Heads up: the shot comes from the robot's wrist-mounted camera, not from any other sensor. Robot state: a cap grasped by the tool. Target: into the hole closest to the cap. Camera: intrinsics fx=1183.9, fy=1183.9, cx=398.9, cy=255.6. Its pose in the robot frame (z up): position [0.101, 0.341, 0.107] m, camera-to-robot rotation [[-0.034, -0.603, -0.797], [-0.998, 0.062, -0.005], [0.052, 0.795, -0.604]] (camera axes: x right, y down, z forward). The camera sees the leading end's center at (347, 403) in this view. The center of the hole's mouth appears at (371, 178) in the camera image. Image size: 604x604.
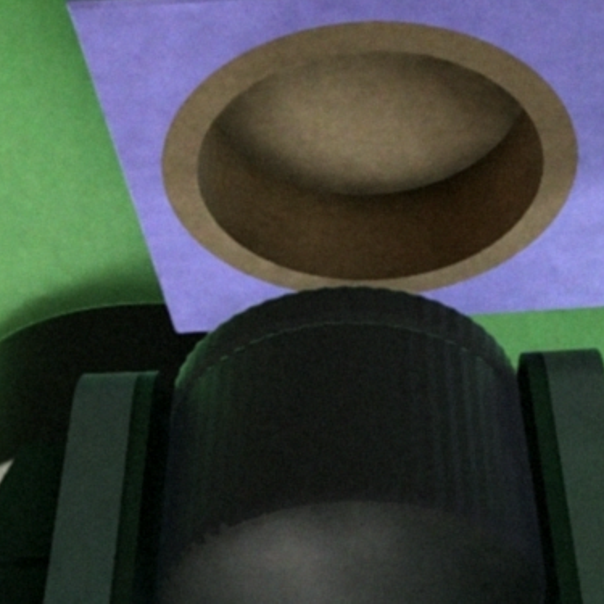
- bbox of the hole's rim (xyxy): [197, 51, 543, 279]
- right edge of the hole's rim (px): (543, 172)
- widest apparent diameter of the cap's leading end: 346 px
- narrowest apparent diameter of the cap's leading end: 225 px
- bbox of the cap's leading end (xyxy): [172, 278, 518, 505]
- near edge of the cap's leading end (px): (341, 278)
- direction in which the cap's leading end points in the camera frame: [-0.05, -0.68, 0.74]
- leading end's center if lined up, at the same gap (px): (383, 402)
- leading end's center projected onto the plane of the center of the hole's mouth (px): (341, 178)
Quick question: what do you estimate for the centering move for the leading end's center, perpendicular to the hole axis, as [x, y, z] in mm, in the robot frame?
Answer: [-0.4, -3.3, 0.0]
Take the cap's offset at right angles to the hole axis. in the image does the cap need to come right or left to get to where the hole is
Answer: right
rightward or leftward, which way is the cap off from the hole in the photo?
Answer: leftward
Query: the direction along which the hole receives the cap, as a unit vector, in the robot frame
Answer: [0.00, 0.00, -1.00]
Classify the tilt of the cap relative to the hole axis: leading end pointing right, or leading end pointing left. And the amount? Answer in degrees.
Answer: 0°
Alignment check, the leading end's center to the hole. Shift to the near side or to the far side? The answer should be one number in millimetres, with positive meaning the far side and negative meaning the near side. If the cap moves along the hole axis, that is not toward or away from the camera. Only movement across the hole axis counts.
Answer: 0.2
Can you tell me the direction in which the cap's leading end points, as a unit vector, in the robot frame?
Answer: [-0.18, 0.00, -0.98]
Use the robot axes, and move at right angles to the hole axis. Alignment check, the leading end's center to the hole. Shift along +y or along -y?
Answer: -y
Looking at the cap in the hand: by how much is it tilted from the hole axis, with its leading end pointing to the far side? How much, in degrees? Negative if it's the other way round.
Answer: 10
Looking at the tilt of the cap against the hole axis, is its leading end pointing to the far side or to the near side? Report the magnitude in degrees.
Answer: 10° to the far side
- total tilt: 10°
